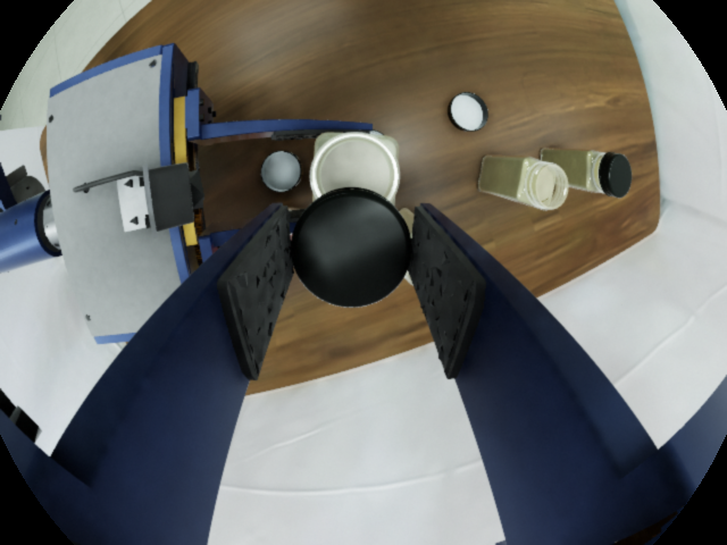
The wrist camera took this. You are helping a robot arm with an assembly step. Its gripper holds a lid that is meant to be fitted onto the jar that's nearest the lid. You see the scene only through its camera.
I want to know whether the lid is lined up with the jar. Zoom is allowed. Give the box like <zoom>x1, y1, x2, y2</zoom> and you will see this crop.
<zoom>220, 70, 530, 380</zoom>
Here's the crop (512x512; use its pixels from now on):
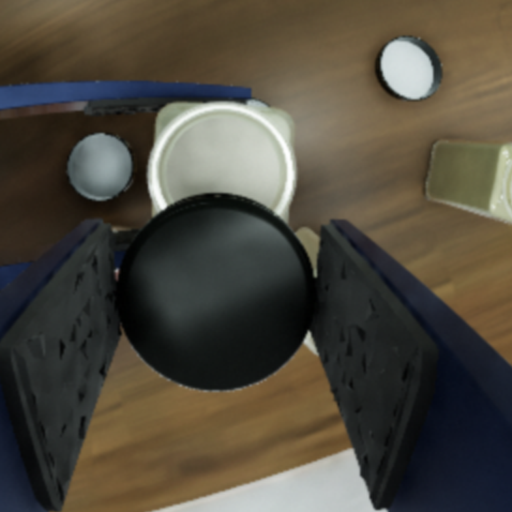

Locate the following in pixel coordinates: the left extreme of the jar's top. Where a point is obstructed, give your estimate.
(148, 177)

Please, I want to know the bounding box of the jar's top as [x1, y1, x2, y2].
[149, 103, 295, 246]

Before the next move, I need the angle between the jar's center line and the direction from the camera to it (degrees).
2.6

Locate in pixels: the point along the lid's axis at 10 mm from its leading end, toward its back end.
(216, 297)

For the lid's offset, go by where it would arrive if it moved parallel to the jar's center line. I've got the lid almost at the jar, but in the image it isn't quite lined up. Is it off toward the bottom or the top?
bottom

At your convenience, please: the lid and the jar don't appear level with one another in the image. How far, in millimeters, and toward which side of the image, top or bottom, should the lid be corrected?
Toward the top, 23.7 mm

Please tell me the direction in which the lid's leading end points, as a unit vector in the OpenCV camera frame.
[-0.03, -0.30, 0.95]

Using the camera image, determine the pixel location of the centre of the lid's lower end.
(216, 287)

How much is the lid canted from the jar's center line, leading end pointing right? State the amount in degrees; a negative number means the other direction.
-0.5

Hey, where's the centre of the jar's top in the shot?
(222, 175)
